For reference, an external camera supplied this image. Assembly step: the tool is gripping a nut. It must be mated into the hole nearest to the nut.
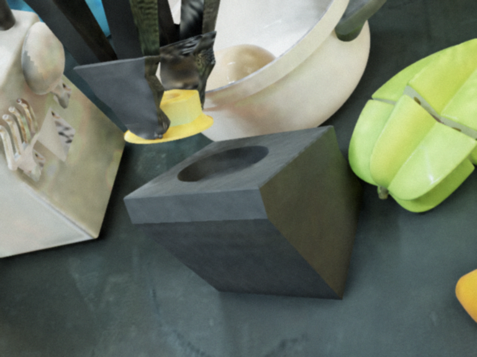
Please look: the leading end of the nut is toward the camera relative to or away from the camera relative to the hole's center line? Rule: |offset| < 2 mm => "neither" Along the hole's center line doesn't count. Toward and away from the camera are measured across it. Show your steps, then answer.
Leading end at x=169, y=129, hole at x=222, y=162
Gap along the axis ≈ 17.1 mm
Pushed straight in, it lands at x=182, y=170
Its miss has a component of 4.8 px away from the camera
Scale that way ≈ 0.63 px/mm
Offset = 4.8 / 0.63 = 7.6 mm
So: away
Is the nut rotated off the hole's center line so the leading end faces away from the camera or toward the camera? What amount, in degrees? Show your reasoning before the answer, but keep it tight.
If it were straight, the nut would be seen about 81° from end-on
It's seen about 76° from end-on
Its tail end leans 81 - 76 = 5° toward the camera, so its leading end points away from the camera
So: 5 degrees away
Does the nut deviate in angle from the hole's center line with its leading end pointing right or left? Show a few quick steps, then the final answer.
Leading end at x=169, y=129
10 mm back along its center line: x=164, y=103
If it were straight, that would be at x=161, y=104
The difference has a component of 3.2 px right
At about 2.66 px/mm, that's 3.2 / 2.66 = 1.2 mm
Its tail end leans asin(1.2 / 10) = 7° that way, so its leading end points left
So: left
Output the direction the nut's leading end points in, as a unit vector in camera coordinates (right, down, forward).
[0.15, 0.93, 0.34]
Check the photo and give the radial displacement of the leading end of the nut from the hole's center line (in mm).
17.3
